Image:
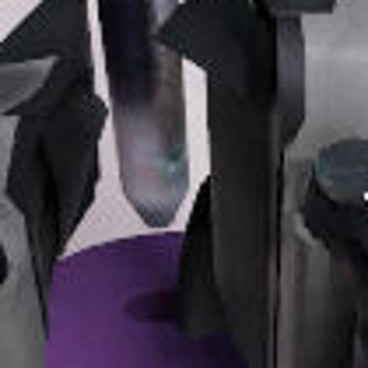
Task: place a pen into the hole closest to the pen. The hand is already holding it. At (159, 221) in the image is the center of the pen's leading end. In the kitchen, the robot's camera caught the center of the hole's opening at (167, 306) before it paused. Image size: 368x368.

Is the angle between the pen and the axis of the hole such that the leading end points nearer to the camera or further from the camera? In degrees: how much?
Further, 30°
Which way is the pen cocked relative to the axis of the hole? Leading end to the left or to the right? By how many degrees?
Right, 1°
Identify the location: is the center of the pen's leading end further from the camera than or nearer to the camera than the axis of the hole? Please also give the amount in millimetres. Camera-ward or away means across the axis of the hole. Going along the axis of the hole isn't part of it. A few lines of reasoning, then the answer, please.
Leading end at (159, 221), hole at (167, 306)
Gap along the axis ≈ 14.8 mm
Pushed straight in, it lands at (164, 304)
Its miss has a component of 2.0 px further from the camera
Scale that way ≈ 3.17 px/mm
Offset = 2.0 / 3.17 = 0.6 mm
So: Further, 0.6 mm
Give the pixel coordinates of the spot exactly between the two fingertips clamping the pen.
(142, 34)
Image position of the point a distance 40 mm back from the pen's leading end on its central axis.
(142, 54)
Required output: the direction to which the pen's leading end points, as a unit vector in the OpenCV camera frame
[0.02, 0.73, 0.68]
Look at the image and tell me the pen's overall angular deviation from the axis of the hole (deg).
30°
